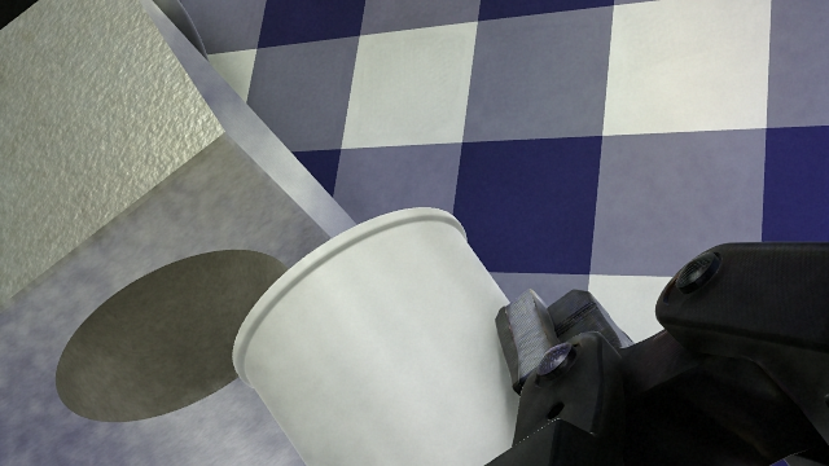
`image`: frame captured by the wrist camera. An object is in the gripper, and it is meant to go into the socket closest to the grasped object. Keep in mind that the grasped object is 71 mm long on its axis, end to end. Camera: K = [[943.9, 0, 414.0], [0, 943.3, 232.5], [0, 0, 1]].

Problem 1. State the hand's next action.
Tilt the object's tail end 4° to the near side, pivoting on its leading end. Shift the object 30 mm left and 14 mm to the far side. Then push it straight in.
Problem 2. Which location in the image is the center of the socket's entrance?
[182, 340]
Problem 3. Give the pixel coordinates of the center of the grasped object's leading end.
[351, 299]
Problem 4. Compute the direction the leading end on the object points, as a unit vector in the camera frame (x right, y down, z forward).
[-0.53, -0.71, 0.46]
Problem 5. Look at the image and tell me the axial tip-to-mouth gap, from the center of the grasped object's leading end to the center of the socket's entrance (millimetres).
20 mm
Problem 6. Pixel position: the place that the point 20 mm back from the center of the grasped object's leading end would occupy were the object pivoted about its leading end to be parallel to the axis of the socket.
[410, 387]
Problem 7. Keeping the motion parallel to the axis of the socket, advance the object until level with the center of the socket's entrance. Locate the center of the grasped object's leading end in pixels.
[300, 223]
